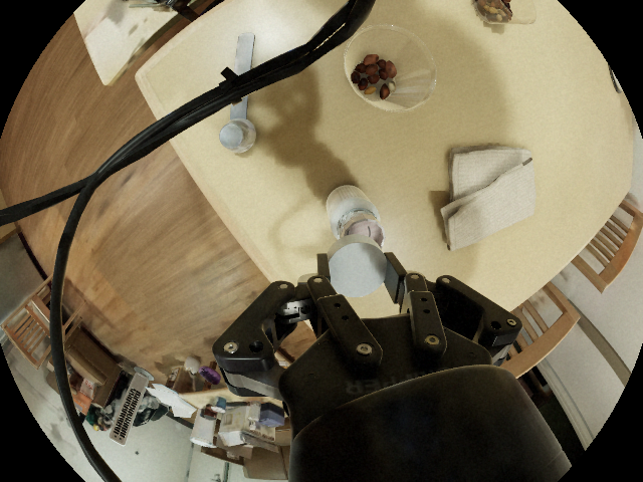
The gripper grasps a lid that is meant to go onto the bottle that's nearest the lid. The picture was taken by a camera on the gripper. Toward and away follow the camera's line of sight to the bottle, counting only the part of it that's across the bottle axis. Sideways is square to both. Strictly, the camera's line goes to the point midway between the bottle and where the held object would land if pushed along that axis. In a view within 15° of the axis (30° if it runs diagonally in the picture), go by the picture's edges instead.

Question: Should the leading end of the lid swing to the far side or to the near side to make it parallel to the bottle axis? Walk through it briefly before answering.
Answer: If it were straight, the lid would be seen about 34° from end-on
It's seen about 27° from end-on
Its back end leans 34 - 27 = 7° to the near side, so its leading end points to the far side
=> near side
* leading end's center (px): (354, 261)
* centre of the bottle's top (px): (364, 239)
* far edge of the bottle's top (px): (371, 256)
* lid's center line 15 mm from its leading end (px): (357, 270)
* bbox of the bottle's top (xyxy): [342, 218, 385, 258]
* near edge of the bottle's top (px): (356, 220)
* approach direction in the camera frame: [-0.06, -0.45, 0.89]
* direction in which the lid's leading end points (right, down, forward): [-0.02, -0.35, 0.94]
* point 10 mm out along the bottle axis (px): (367, 244)
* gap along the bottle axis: 26.0 mm
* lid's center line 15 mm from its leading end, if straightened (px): (358, 272)
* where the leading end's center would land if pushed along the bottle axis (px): (348, 245)
